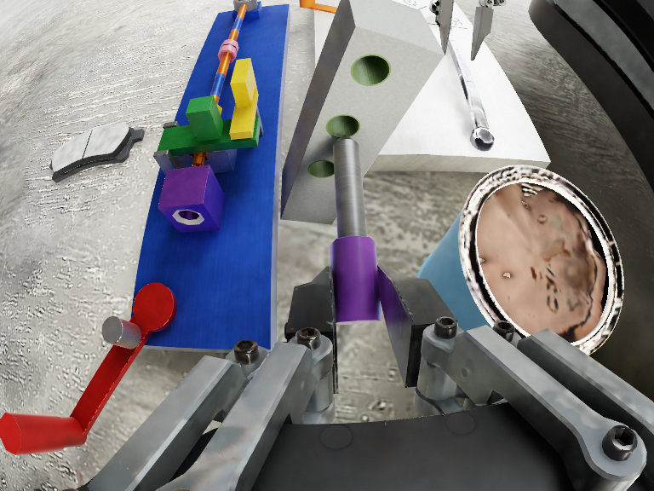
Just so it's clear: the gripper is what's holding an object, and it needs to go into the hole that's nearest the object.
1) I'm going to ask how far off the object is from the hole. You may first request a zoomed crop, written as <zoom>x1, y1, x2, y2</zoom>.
<zoom>280, 80, 430, 230</zoom>
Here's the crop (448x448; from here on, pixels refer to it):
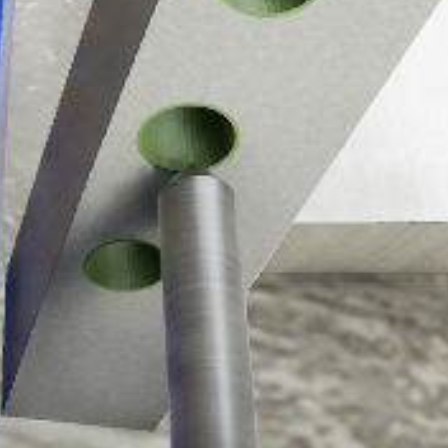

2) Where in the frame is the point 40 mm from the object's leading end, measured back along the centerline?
[211, 396]

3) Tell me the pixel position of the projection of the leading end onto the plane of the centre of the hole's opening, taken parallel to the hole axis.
[193, 164]

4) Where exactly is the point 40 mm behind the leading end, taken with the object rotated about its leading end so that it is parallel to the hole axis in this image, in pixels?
[213, 382]

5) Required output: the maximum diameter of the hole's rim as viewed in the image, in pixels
95 px

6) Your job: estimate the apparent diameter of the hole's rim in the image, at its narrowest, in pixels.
65 px

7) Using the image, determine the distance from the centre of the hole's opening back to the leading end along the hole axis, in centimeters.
0.04 cm

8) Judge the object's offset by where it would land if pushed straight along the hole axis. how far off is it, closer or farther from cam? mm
farther, 5.7 mm

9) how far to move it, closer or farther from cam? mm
closer, 5.7 mm

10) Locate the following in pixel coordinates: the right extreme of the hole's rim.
[235, 135]

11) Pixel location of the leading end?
[193, 165]

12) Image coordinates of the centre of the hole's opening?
[188, 139]

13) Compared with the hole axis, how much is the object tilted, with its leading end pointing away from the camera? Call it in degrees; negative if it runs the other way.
-6

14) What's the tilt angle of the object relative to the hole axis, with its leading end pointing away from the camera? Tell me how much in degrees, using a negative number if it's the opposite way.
-6
